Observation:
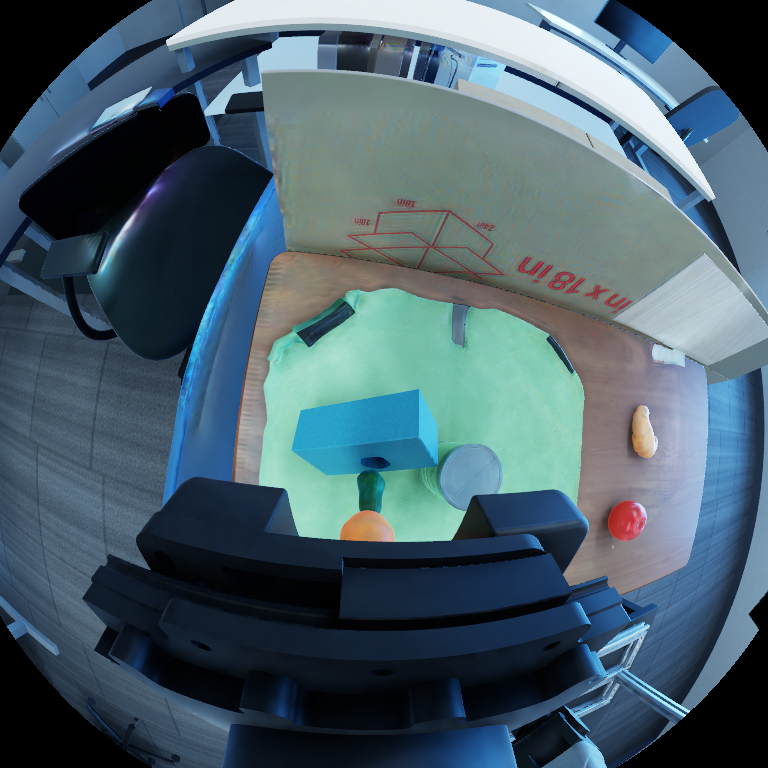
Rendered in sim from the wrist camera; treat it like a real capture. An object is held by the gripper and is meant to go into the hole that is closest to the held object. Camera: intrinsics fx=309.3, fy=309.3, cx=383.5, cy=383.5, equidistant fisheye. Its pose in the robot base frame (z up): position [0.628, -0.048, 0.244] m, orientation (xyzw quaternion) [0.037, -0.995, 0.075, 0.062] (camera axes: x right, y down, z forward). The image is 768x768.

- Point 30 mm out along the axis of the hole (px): (371, 510)

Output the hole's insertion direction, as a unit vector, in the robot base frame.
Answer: [-0.07, -0.88, -0.47]

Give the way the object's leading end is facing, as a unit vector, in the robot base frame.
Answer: [-0.06, -0.69, -0.72]
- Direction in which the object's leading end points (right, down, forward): [0.01, -0.57, 0.82]

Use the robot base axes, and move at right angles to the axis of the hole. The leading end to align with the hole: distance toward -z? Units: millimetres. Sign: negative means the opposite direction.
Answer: -6

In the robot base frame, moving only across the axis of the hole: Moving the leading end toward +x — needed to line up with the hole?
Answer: No
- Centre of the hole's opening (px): (375, 462)
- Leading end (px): (371, 473)
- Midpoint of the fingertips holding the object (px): (364, 550)
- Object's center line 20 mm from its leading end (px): (369, 500)
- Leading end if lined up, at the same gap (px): (374, 470)
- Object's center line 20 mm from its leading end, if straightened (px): (368, 504)

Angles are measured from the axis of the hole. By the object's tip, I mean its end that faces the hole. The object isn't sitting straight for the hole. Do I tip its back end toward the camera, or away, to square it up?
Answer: Away

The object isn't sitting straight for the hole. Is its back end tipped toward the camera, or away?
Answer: Toward

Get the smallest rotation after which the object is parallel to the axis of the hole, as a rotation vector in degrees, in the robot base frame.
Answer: [-18, 1, 1]

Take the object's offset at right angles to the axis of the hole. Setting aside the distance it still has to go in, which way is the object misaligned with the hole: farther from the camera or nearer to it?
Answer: Farther
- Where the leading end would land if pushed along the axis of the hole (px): (371, 466)
